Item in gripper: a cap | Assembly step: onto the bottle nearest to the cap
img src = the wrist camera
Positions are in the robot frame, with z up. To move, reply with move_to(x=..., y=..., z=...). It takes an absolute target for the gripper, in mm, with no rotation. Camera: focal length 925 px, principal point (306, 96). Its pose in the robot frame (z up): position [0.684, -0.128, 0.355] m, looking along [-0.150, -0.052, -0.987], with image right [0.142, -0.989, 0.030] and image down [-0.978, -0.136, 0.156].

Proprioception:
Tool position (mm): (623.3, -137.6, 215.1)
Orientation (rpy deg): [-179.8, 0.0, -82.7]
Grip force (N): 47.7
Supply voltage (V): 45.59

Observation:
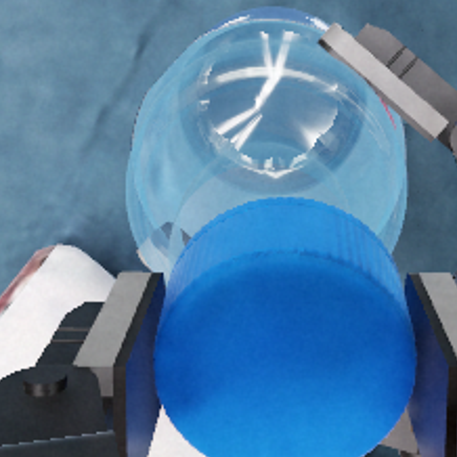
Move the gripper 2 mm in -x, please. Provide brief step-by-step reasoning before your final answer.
Now at (623.3, -137.6, 215.1)
Move by (-2.0, 0.0, 0.0)
x: 623.3 - 2.0 = 621.3
y: -137.6 + 0.0 = -137.6
z: 215.1 + 0.0 = 215.1
=> move_to(x=621.3, y=-137.6, z=215.1)
